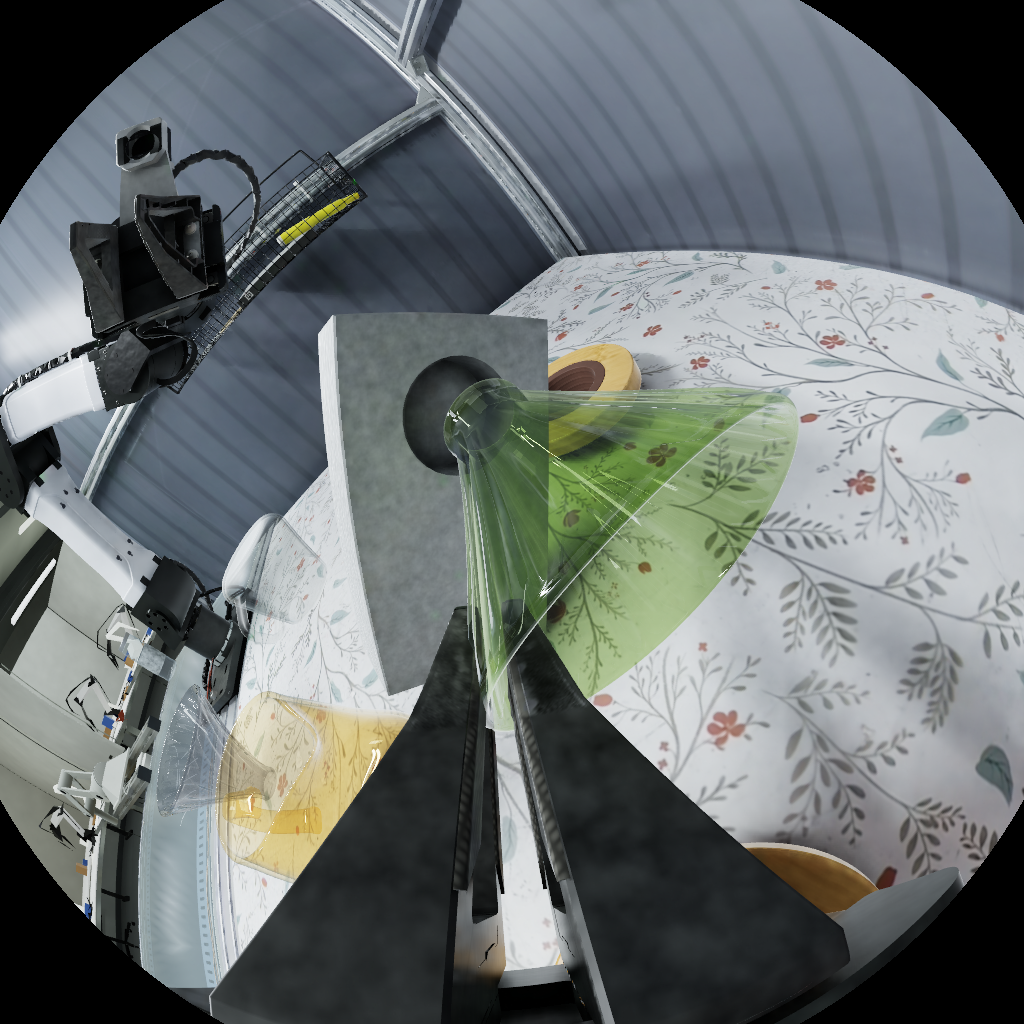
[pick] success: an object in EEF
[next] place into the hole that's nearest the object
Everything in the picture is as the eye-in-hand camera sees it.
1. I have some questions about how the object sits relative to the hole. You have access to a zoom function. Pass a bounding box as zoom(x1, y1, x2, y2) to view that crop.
zoom(380, 200, 820, 640)
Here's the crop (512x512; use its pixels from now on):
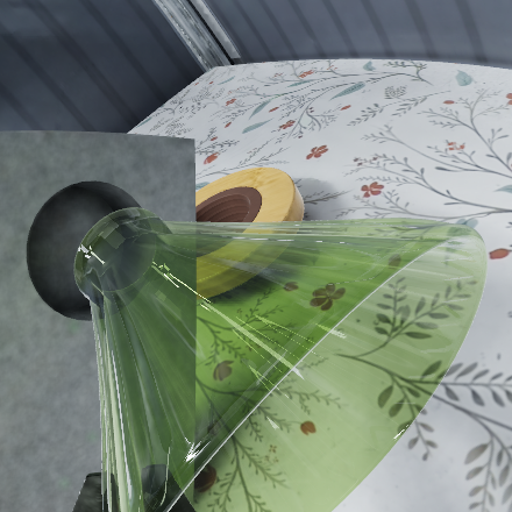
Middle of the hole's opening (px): (93, 251)
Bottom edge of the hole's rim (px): (84, 320)
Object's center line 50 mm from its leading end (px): (236, 361)
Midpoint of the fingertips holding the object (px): (122, 493)
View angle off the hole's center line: 26°
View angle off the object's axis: 42°
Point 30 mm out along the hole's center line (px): (150, 259)
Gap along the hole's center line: 5.6 mm
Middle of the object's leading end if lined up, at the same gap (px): (102, 252)
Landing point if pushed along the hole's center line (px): (111, 254)
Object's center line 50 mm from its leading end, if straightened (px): (245, 275)
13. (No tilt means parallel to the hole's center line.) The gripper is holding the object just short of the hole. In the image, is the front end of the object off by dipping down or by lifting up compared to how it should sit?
up
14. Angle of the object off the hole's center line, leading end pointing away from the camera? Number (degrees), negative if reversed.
-7
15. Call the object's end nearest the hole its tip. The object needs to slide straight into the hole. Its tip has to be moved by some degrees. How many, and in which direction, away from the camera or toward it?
7 degrees, away from the camera.
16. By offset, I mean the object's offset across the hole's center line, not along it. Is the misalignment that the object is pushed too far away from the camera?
Yes
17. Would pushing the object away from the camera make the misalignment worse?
Yes
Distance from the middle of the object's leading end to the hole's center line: 5.8 mm
